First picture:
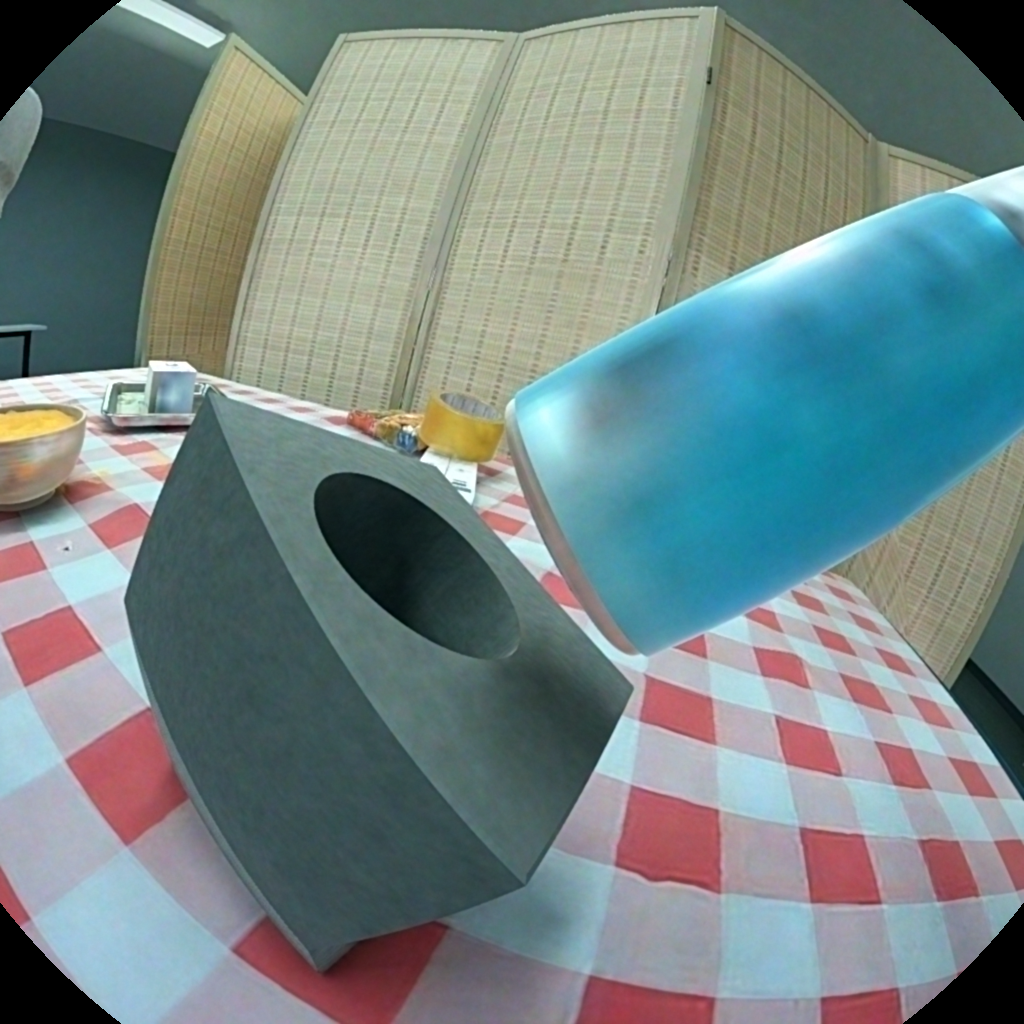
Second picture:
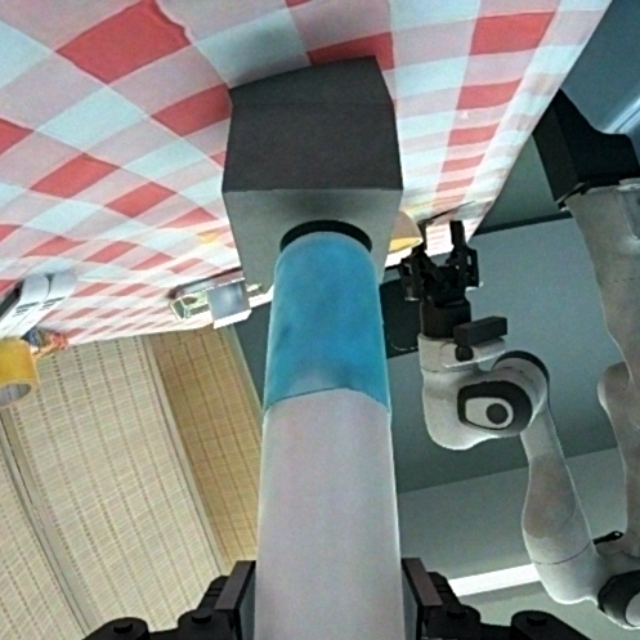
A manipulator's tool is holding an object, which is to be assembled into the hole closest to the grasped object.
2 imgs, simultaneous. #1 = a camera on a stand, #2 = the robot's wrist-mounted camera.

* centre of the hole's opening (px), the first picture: (425, 556)
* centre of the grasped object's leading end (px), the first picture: (571, 529)
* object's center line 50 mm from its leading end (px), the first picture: (841, 387)
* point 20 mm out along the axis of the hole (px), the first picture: (498, 474)
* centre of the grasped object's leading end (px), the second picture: (325, 268)
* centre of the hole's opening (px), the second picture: (325, 246)
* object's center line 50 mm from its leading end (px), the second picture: (325, 349)
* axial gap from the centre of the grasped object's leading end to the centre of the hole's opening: 22.3 mm
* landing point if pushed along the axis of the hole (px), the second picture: (325, 229)
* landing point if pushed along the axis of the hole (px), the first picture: (479, 622)
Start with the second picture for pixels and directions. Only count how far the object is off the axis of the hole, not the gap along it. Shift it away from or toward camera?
Away
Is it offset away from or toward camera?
Toward
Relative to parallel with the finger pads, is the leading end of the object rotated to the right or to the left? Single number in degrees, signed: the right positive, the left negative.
0
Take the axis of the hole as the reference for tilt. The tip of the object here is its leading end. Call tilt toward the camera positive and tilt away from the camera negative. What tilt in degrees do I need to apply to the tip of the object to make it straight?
+20°
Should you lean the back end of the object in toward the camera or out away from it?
away
